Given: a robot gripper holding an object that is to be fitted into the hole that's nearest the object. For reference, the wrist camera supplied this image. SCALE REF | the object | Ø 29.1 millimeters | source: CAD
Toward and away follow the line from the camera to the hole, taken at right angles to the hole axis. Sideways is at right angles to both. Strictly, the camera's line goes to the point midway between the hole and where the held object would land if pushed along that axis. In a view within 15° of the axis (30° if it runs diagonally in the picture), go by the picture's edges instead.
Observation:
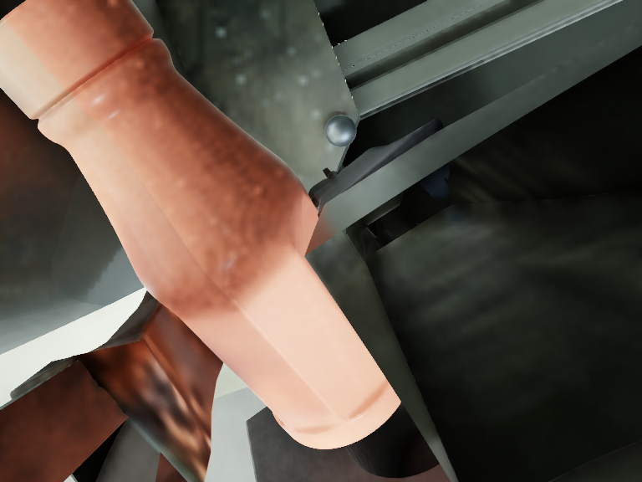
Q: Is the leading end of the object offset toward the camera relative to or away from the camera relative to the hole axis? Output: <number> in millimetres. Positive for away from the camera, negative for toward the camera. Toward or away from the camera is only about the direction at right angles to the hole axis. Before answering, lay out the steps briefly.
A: Leading end at (349, 381), hole at (406, 403)
Gap along the axis ≈ 11.3 mm
Pushed straight in, it lands at (377, 414)
Its miss has a component of 10.7 px away from the camera
Scale that way ≈ 3.83 px/mm
Offset = 10.7 / 3.83 = 2.8 mm
Answer: +2.8
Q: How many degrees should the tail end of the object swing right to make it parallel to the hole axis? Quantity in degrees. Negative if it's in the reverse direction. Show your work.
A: Leading end at (349, 381)
50 mm back along its center line: (176, 176)
If it were straight, that would be at (177, 175)
The difference has a component of 1.3 px left
At about 6.93 px/mm, that's 1.3 / 6.93 = 0.2 mm
Its tail end leans asin(0.2 / 50) = 0° that way
Answer: 0
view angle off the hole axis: 43°
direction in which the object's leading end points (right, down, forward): [0.53, 0.72, 0.45]
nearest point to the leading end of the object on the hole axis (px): (379, 368)
